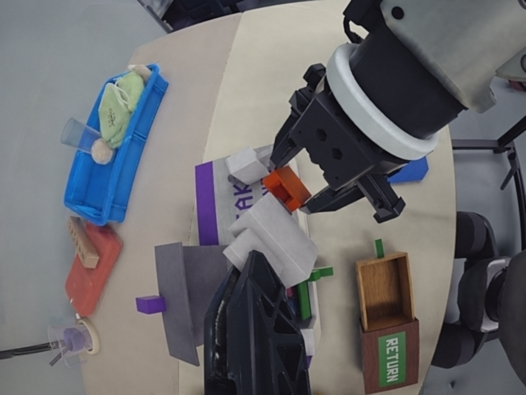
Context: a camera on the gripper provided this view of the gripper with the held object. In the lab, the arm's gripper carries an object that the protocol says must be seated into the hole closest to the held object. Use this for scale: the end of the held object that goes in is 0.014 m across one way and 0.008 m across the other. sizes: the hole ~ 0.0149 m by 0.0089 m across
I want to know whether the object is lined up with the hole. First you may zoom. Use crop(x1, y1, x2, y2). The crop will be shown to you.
crop(200, 160, 340, 300)
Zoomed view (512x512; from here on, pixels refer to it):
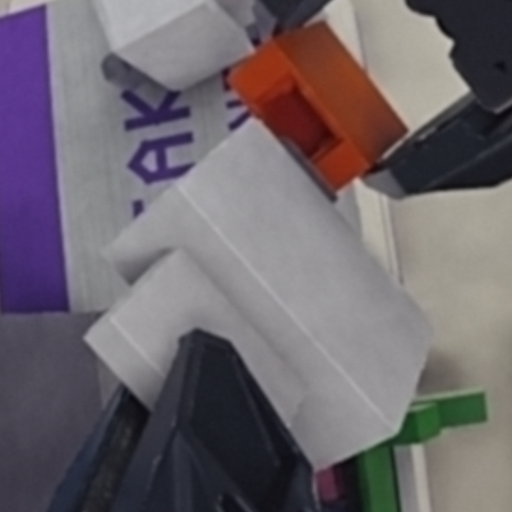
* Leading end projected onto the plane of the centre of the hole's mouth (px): (346, 137)

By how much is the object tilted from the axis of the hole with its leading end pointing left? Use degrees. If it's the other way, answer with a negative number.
+5

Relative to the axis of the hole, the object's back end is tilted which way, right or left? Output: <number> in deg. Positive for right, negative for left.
+5
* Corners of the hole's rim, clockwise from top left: (254, 104), (288, 74), (339, 139), (303, 167)
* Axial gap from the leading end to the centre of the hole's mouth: 21.5 mm
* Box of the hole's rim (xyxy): [254, 74, 339, 167]
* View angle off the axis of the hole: 29°
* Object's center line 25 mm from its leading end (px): (246, 239)
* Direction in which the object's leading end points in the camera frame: [0.39, -0.36, 0.85]

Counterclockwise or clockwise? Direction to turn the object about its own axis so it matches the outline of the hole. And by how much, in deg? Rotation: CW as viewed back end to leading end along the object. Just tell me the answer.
0°
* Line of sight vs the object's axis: 30°
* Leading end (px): (301, 172)

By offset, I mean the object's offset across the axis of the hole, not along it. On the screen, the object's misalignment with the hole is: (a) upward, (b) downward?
(b) downward

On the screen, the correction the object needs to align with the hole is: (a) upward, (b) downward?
(a) upward
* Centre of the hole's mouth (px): (296, 121)

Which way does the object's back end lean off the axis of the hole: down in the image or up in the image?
Down

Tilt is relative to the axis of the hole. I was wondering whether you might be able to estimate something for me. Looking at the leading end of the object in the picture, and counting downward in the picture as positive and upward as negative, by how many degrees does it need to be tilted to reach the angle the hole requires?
+4°
